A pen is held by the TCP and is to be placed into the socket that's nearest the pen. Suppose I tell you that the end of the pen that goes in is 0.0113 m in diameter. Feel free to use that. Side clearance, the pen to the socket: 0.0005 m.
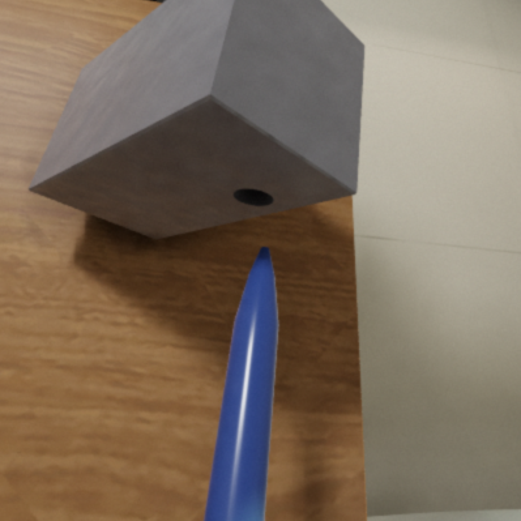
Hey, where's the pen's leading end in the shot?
(264, 248)
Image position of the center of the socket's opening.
(253, 197)
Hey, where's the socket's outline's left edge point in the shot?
(233, 194)
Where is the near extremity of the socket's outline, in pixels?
(254, 189)
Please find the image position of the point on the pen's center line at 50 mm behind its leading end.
(240, 465)
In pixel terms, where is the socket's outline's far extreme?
(252, 205)
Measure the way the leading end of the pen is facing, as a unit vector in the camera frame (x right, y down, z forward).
[0.08, -0.76, 0.65]
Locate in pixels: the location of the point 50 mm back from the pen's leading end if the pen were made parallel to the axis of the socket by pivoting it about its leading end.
(232, 463)
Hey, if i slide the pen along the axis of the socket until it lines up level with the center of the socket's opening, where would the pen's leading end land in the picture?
(272, 196)
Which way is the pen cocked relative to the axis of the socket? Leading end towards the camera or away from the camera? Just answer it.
Away
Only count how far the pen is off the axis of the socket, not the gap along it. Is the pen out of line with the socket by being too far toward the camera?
Yes
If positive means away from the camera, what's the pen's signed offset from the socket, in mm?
-3 mm
